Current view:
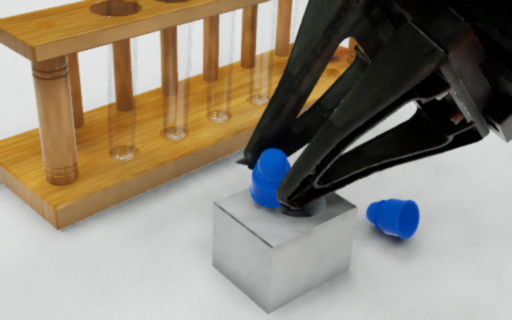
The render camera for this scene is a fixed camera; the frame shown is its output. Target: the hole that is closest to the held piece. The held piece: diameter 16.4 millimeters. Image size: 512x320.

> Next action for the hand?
Tilt the held piece's tail end 18° away from the camera, pivoting on its leading end. Move the held piece 10.2 mm right. Then push it straight in.

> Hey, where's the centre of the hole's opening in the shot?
(298, 201)

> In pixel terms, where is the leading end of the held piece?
(271, 191)

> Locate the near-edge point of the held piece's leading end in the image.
(270, 208)

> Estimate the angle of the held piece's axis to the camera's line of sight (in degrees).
39

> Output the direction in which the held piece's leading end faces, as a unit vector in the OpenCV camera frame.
[-0.01, 0.66, 0.75]

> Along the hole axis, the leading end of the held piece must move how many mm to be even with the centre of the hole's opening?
4.0 mm

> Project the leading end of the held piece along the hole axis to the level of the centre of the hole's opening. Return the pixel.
(271, 199)
